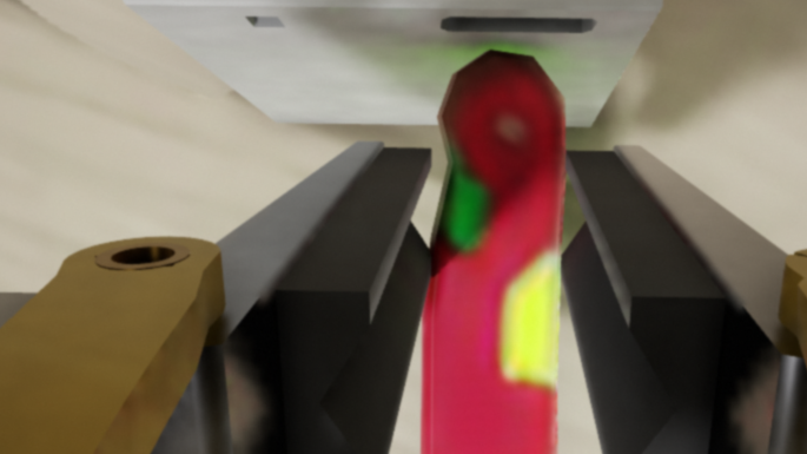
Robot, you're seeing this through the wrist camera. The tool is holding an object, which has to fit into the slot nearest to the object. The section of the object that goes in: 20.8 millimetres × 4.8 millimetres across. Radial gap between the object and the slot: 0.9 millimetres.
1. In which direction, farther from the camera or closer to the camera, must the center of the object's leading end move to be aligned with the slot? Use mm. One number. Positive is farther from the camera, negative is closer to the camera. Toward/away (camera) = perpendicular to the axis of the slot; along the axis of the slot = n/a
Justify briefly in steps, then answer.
Leading end at (505, 50), slot at (517, 25)
Gap along the axis ≈ 0.8 mm
Pushed straight in, it lands at (505, 45)
Its miss has a component of 20.6 px farther from the camera
Scale that way ≈ 2.06 px/mm
Offset = 20.6 / 2.06 = 10.0 mm
=> -10.0

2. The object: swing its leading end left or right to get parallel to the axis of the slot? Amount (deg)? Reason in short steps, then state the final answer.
Leading end at (505, 50)
50 mm back along its center line: (496, 358)
If it were straight, that would be at (500, 372)
The difference has a component of 5.5 px left
At about 6.19 px/mm, that's 5.5 / 6.19 = 0.9 mm
Its rear end leans asin(0.9 / 50) = 1° that way, so its leading end points right
=> 1 degree left

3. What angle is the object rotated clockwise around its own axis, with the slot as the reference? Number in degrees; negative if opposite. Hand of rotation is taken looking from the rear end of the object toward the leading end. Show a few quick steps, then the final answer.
Across its leading end, its midline runs from (475, 49) to (534, 52)
Matched to the slot, that would run from (474, 50) to (536, 51)
So it's rolled about 13° clockwise
=> 13

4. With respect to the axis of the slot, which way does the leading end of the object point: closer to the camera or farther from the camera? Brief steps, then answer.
If it were straight, the object would be seen about 74° from end-on
It's seen about 86° from end-on
Its rear end leans 86 - 74 = 12° farther from the camera, so its leading end points closer to the camera
=> closer

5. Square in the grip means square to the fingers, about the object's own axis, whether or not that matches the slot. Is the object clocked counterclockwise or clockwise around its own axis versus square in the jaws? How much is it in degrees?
13 degrees clockwise

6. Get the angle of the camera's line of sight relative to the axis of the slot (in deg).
72

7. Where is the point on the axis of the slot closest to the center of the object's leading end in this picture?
(517, 30)

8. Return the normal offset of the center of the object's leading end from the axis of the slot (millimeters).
10.2
